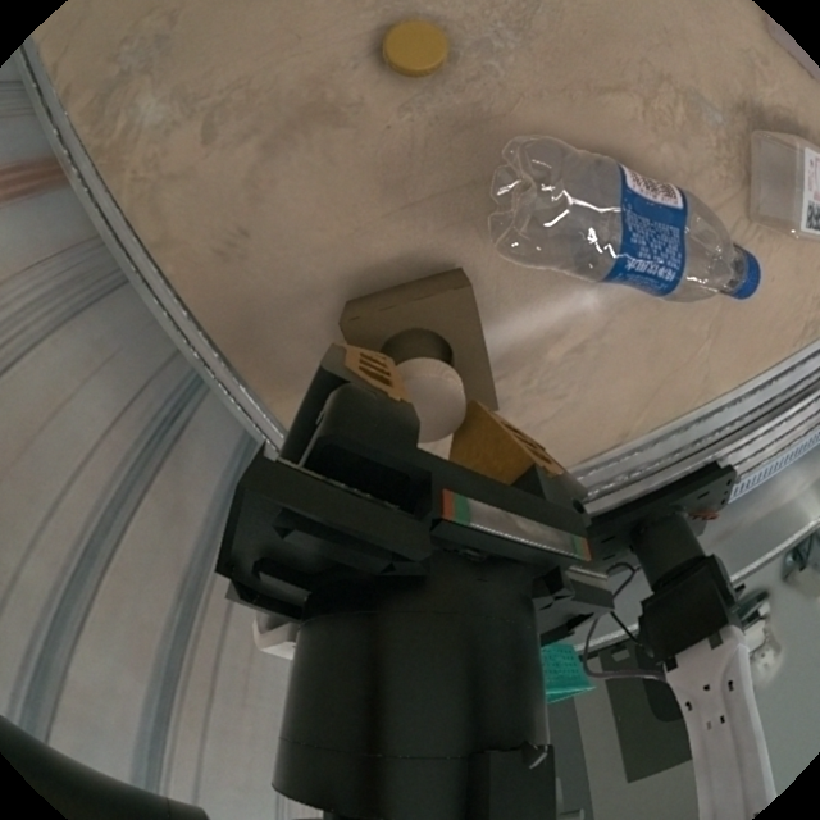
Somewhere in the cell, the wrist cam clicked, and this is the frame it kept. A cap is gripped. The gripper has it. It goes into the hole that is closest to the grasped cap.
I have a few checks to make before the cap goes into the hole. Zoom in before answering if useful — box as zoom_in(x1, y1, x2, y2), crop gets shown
zoom_in(340, 270, 510, 440)
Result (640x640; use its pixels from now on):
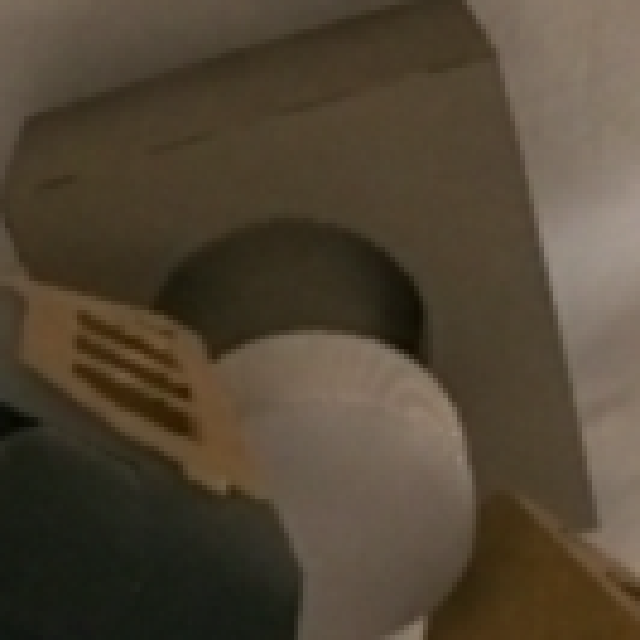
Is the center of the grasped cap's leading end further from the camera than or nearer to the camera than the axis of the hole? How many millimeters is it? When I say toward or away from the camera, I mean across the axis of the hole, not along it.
4.5 mm further
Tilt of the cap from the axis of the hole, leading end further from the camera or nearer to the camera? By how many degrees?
0 deg
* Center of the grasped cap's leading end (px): (311,467)
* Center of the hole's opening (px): (288,352)
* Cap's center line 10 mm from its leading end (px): (315,518)
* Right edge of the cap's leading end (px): (464,455)
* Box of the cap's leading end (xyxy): [159, 331, 464, 587]
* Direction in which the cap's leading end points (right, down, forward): [-0.01, -0.59, 0.81]
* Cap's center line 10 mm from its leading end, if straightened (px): (316,518)
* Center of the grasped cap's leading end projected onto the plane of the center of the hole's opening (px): (303,381)
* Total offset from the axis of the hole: 4.7 mm
